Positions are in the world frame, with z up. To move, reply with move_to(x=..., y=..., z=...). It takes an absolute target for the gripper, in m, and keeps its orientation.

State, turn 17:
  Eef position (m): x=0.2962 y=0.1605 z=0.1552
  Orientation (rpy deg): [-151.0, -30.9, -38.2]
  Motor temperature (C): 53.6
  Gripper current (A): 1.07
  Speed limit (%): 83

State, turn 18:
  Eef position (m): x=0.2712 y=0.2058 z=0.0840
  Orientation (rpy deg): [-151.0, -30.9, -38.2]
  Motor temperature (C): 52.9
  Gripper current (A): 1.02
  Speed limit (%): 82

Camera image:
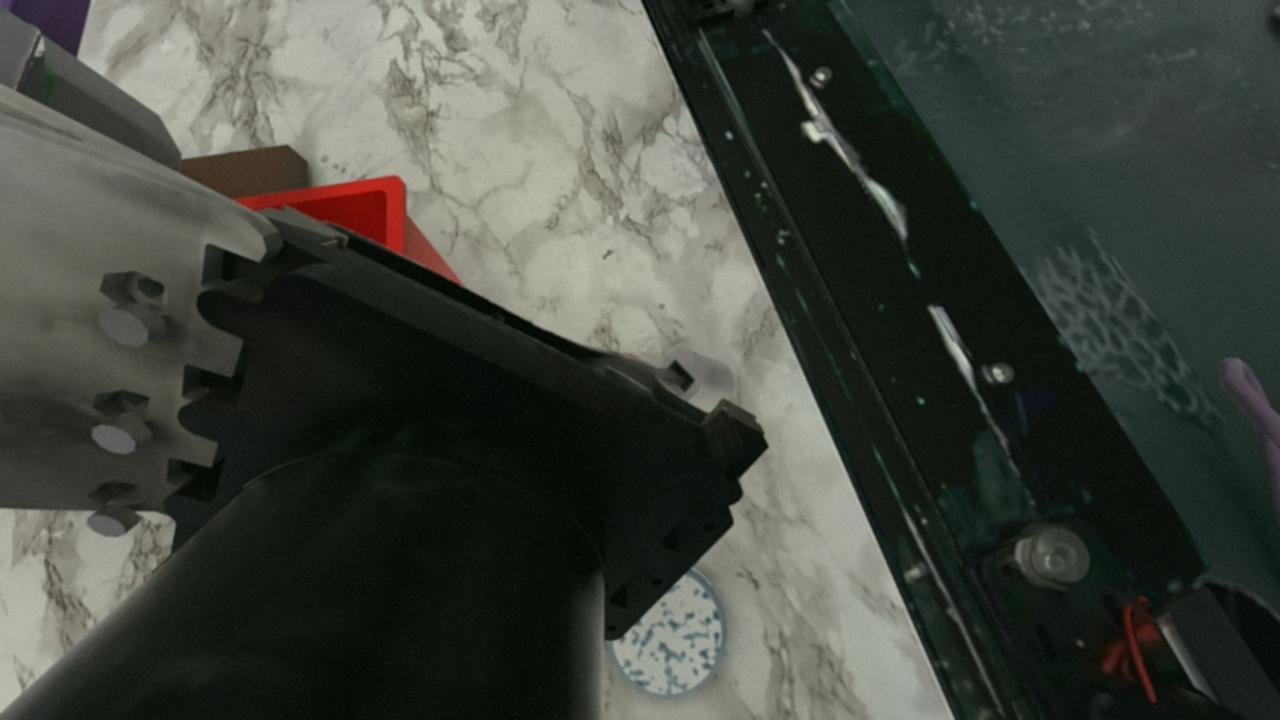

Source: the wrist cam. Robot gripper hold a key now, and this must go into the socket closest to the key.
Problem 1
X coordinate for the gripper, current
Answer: 0.2712
